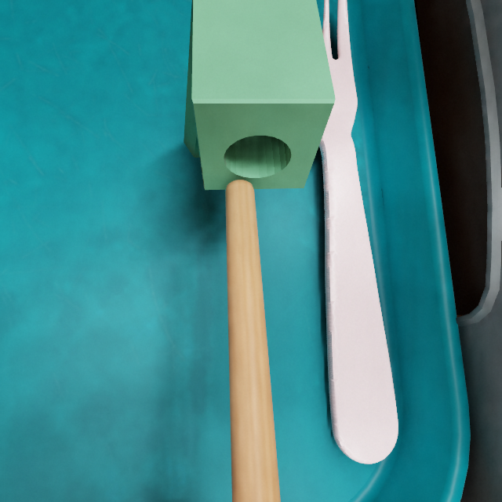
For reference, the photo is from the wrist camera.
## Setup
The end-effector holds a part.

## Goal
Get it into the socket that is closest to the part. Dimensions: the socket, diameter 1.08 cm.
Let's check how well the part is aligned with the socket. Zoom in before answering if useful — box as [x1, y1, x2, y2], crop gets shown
[120, 130, 370, 380]
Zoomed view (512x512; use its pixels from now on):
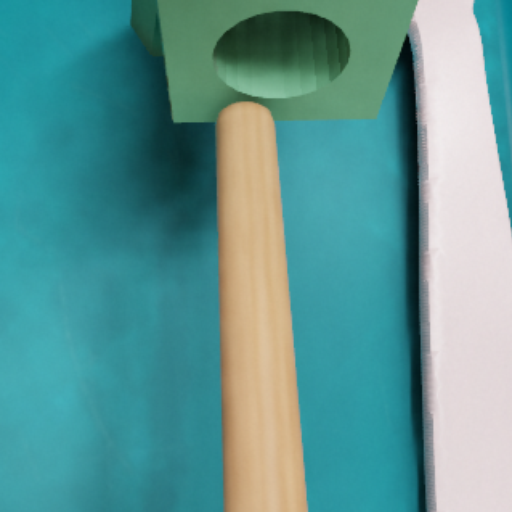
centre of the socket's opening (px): [281, 58]
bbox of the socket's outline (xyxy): [212, 10, 350, 98]
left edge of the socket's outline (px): [212, 62]
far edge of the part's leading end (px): [245, 128]
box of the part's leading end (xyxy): [214, 96, 273, 128]
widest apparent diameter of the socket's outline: 138 px
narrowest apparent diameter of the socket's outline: 87 px
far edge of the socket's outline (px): [282, 98]
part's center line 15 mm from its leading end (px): [253, 279]
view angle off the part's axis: 58.2 degrees
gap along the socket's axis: 1 mm
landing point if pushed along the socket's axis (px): [243, 101]
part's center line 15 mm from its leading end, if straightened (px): [252, 278]
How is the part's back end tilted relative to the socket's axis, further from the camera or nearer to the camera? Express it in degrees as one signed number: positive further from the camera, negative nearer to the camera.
1.3
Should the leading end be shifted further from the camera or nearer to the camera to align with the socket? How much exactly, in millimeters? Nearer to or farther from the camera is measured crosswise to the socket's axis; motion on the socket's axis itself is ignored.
6 mm nearer
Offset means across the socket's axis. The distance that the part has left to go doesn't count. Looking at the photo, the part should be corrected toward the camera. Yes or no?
Yes
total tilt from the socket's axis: 1.3 degrees
